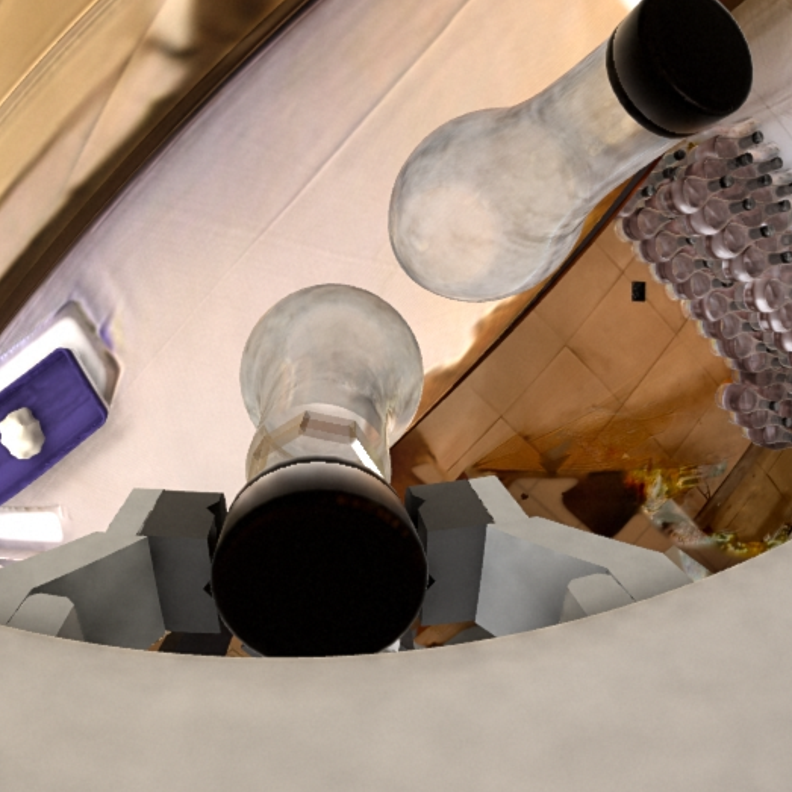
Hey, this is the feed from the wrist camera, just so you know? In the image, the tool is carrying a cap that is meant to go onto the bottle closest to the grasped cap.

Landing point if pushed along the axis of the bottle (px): (318, 528)
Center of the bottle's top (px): (313, 495)
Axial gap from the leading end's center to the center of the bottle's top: 4.5 mm
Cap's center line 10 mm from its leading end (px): (318, 566)

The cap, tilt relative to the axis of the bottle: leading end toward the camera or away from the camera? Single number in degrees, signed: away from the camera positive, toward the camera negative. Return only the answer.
0

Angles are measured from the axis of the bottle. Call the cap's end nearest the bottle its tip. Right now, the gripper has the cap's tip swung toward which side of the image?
Left
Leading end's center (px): (317, 538)

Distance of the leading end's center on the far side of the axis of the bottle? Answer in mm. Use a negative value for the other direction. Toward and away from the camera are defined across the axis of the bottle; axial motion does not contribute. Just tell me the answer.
6.0

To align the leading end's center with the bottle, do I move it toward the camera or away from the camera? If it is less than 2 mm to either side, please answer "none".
Toward
